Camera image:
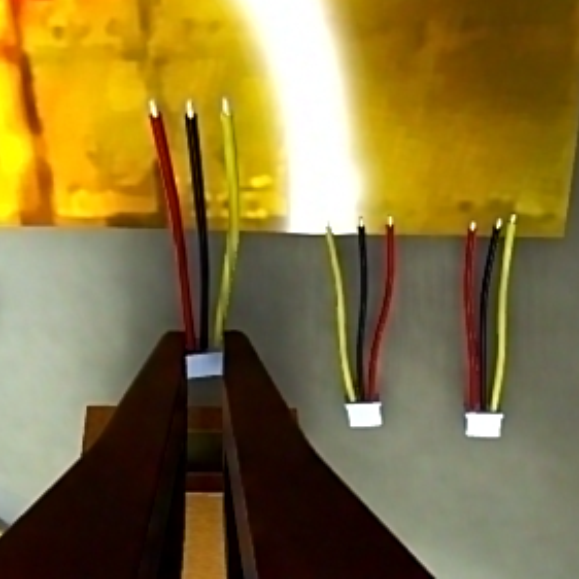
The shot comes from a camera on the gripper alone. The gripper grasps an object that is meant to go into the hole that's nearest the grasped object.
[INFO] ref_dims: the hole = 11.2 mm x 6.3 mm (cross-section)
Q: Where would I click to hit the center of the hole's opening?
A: (198, 452)
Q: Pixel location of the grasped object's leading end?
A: (203, 369)
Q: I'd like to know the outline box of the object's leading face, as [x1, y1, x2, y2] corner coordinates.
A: [181, 358, 225, 380]
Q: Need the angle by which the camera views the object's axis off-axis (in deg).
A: 31.0
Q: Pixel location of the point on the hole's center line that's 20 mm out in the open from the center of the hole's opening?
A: (203, 379)
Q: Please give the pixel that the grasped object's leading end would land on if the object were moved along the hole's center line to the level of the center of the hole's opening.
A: (199, 422)
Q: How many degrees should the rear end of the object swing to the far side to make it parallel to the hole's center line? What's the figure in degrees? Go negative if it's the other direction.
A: 1.5
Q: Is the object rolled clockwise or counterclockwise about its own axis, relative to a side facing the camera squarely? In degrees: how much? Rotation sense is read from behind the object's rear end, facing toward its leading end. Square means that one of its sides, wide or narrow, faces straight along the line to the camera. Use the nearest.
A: 9.9° counterclockwise
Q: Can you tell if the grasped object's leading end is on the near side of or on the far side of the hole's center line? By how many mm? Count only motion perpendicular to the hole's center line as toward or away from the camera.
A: 4.8 mm to the far side
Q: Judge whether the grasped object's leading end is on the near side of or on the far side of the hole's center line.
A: Far side
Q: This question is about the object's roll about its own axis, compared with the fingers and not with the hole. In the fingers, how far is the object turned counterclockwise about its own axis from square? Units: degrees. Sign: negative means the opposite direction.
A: 8.7
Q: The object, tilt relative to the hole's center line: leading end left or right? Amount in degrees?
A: 1.1° right
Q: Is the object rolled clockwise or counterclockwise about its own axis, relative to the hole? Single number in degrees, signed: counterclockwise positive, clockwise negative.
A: 7.4
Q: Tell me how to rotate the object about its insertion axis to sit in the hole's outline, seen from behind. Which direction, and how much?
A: Clockwise, 7.4 degrees
